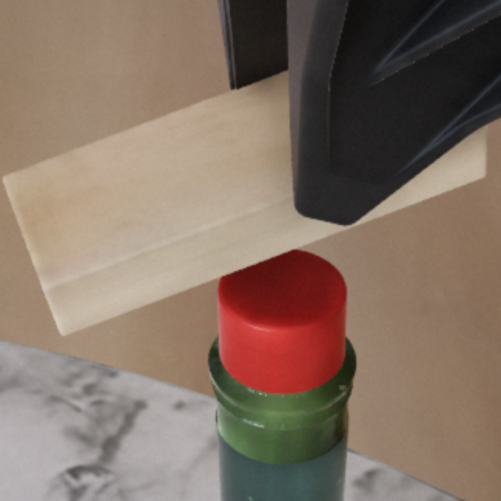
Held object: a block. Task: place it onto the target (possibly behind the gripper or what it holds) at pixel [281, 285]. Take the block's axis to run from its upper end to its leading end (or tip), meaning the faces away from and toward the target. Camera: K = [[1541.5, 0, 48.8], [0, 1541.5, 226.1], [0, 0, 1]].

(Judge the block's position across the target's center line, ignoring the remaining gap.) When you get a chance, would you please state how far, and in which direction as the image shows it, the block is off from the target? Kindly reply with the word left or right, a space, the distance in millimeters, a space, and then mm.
left 5.7 mm

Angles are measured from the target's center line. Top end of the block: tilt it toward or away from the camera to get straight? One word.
away

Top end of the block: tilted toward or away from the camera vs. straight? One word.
toward

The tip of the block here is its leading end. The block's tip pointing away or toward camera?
away

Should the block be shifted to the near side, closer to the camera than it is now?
No

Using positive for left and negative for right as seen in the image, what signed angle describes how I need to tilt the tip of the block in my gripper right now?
5°

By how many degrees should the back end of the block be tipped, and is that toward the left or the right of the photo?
5°, toward the right.
